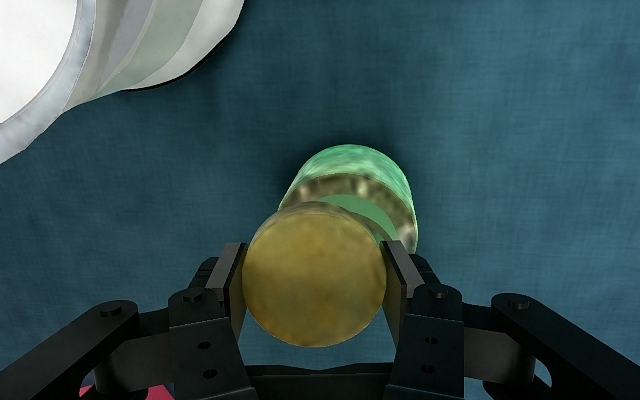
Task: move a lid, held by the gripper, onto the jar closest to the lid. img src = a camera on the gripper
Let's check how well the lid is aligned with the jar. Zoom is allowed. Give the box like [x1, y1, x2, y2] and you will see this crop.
[170, 80, 440, 350]
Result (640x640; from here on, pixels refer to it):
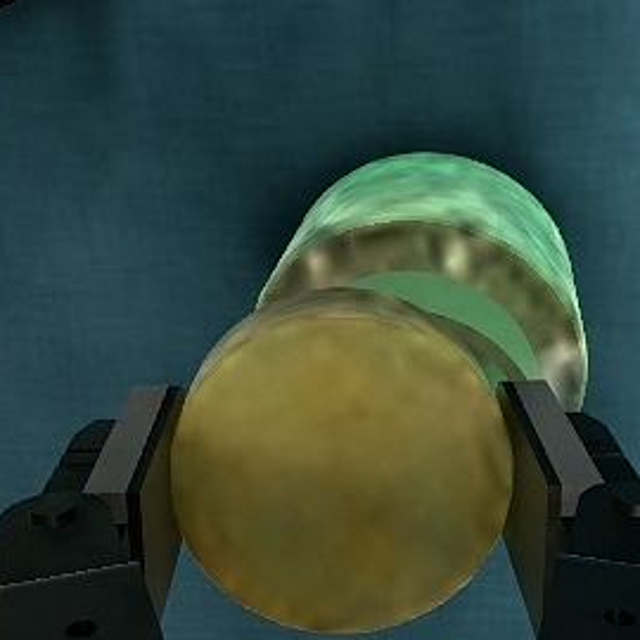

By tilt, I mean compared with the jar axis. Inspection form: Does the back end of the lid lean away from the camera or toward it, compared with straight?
The back end leans 14.2° toward the camera.

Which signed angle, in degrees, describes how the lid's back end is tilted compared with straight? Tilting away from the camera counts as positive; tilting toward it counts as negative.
-14.2°

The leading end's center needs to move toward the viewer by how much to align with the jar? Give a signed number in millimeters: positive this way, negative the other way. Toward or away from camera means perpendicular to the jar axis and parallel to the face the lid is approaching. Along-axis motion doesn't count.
-1.5

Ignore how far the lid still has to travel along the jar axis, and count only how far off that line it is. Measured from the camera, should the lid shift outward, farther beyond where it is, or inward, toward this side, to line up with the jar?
Outward

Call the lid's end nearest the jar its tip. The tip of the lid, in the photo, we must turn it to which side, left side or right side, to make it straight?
right

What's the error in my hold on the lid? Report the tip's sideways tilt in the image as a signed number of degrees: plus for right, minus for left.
-6.6°
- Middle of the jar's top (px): (404, 428)
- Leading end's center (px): (340, 440)
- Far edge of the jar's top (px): (379, 532)
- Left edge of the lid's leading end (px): (183, 412)
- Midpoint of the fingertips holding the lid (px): (341, 456)
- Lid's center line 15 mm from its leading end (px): (341, 482)
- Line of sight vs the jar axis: 34.3°
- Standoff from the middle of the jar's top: 9.0 mm
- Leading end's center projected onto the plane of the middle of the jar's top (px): (349, 407)
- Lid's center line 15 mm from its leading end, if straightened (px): (324, 503)
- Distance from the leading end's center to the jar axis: 9.2 mm
